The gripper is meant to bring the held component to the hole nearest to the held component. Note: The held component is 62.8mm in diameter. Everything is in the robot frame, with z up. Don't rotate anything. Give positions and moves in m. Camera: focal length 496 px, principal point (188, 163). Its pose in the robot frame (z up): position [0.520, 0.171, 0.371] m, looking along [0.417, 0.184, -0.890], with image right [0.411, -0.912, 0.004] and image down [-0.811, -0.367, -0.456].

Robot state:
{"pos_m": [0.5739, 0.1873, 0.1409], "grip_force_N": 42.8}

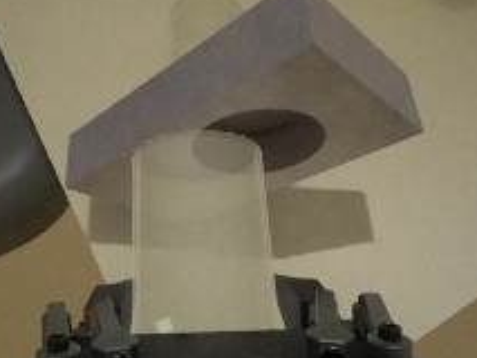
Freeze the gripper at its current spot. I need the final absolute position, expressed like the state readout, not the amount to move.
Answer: [0.5739, 0.1873, 0.1409]
